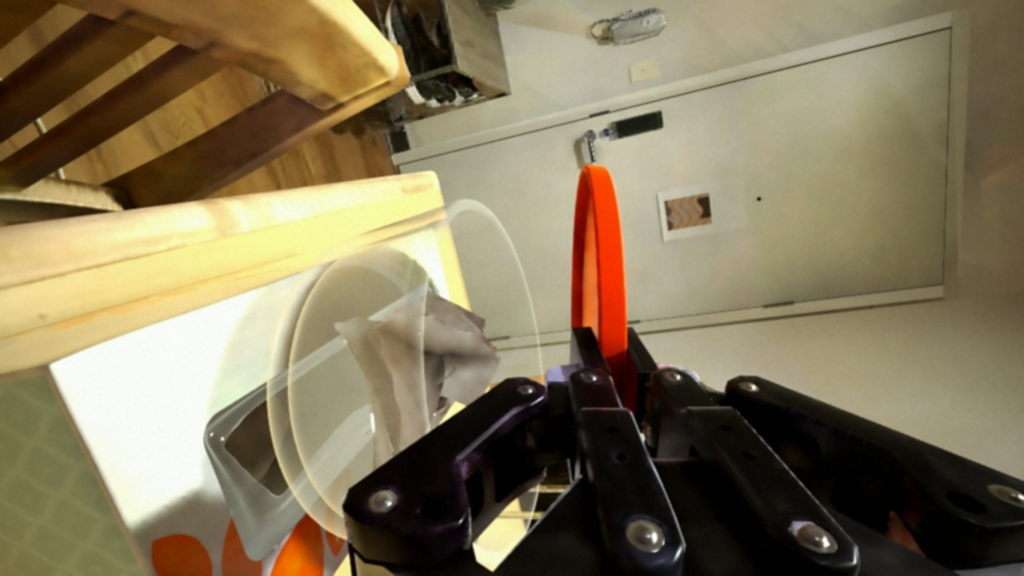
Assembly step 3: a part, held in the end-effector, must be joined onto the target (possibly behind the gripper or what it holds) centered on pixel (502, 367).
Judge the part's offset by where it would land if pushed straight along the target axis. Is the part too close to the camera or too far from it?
Too far
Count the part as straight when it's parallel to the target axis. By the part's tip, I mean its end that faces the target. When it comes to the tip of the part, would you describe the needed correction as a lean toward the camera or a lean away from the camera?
Away
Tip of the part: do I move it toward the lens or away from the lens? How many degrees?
Away from the lens, 13°
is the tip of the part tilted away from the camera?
no
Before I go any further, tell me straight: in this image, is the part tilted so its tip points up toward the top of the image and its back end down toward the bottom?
Yes
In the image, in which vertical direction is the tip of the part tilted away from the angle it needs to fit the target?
Up
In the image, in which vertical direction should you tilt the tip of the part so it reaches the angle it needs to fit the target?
Down
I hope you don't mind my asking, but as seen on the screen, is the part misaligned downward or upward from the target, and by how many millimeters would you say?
Upward, 14.5 mm
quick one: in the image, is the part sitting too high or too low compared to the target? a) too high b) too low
a
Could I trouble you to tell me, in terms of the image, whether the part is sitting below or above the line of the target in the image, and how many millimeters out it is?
Above, 14.5 mm
